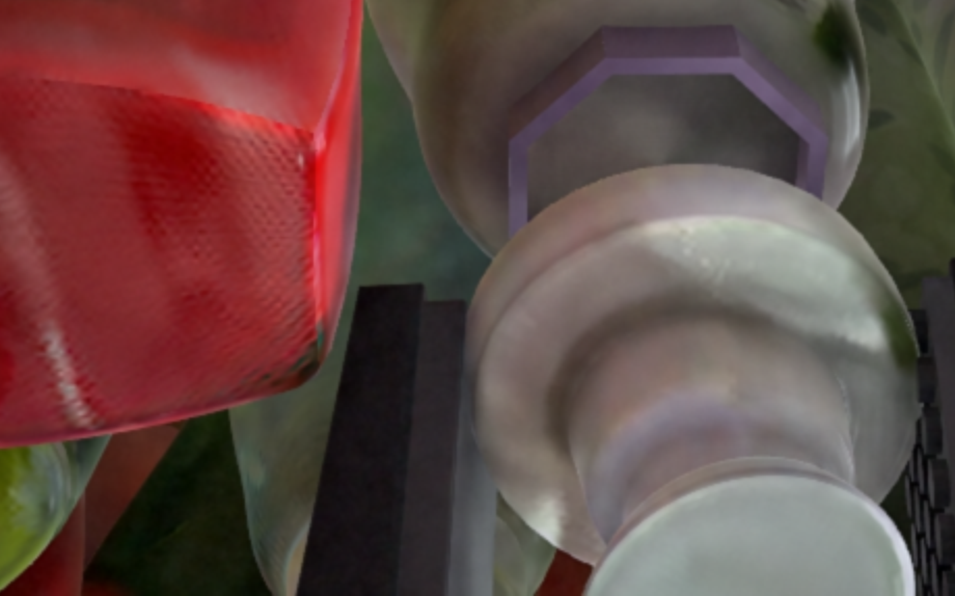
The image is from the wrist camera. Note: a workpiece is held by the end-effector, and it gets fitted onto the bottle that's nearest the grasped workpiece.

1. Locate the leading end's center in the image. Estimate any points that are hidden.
(682, 347)

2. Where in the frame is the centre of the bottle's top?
(668, 196)

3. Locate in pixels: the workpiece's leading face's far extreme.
(706, 516)

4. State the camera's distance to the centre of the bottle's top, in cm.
15.0 cm

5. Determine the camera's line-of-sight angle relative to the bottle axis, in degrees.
34 degrees

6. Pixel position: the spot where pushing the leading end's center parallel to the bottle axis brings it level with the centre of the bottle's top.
(663, 213)

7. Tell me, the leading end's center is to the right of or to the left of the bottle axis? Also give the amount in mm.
left, 1 mm

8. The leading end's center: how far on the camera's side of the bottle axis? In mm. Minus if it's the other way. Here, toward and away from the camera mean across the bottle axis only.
-2

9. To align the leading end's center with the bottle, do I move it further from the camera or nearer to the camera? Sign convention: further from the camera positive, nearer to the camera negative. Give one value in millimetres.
-2

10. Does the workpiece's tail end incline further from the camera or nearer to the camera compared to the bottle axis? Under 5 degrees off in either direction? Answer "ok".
ok

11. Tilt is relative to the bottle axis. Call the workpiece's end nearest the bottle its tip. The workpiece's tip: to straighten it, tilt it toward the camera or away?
Toward, by 2°.

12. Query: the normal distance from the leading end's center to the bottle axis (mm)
2 mm
